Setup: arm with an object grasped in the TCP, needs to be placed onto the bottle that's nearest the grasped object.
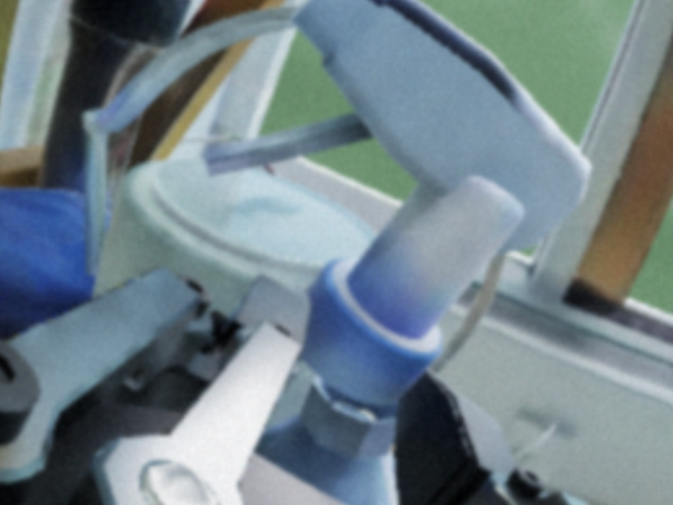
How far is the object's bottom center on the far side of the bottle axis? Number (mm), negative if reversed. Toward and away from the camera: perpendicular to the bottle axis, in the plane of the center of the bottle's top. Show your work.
Bottom at [347, 351], bottle at [362, 392]
Gap along the axis ≈ 17.0 mm
Pushed straight on, it lands at [324, 407]
Its miss has a component of 28.4 px toward the camera
Scale that way ≈ 2.06 px/mm
Offset = 28.4 / 2.06 = 13.8 mm
Final answer: -13.8
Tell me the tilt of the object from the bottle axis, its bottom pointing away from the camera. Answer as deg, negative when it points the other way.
2
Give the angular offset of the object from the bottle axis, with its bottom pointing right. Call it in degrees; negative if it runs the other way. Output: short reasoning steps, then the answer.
Bottom at [347, 351]
50 mm back along its center line: [483, 185]
If it were straight, that would be at [427, 152]
The difference has a component of 64.3 px right
At about 4.8 px/mm, that's 64.3 / 4.8 = 13.4 mm
Its back end leans asin(13.4 / 50) = 16° that way, so its bottom points left
Final answer: -16
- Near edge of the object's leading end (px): [329, 385]
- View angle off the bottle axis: 59°
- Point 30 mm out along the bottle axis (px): [403, 296]
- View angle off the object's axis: 61°
